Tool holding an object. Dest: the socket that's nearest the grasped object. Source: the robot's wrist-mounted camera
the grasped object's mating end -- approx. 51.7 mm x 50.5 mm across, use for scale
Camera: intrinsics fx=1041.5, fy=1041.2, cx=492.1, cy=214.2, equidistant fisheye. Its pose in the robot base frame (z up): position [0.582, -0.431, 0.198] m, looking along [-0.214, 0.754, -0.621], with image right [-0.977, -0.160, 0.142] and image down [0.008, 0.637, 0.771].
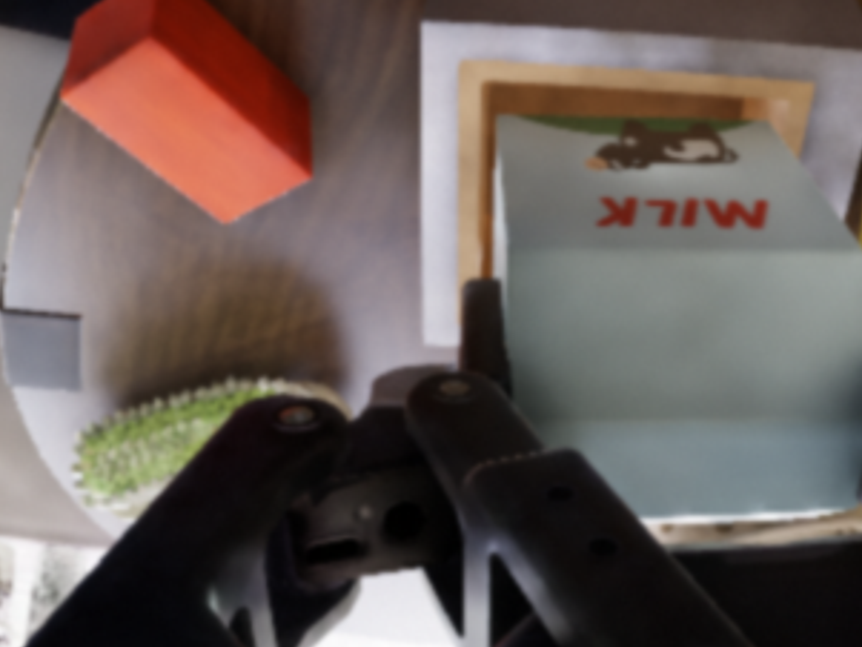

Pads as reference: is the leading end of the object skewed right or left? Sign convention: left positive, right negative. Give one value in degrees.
0
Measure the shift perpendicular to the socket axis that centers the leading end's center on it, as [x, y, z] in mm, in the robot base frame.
[0.4, -0.9, -0.3]
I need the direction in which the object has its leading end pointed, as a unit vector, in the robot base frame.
[-0.18, 0.41, -0.90]
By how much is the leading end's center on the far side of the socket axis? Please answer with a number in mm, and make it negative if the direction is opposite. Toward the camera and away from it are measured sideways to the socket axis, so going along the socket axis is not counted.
1
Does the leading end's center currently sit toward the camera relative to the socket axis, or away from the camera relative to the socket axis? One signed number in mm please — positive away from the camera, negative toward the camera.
1
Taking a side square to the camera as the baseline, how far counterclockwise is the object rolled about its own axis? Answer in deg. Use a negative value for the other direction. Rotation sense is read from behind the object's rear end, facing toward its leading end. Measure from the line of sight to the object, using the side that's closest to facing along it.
-19
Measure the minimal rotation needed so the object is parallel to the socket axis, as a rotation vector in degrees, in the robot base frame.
[-11, 2, 3]
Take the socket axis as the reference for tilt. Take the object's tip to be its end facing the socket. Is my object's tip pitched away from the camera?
Yes.
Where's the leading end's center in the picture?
(626,238)
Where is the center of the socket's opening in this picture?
(623,213)
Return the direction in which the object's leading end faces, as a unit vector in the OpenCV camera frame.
[-0.02, -0.43, 0.90]
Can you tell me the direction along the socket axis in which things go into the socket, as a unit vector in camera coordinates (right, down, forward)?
[0.05, -0.60, 0.80]
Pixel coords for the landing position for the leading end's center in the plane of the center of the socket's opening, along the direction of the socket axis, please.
(624,217)
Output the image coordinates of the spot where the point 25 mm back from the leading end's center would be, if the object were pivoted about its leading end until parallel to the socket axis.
(634,326)
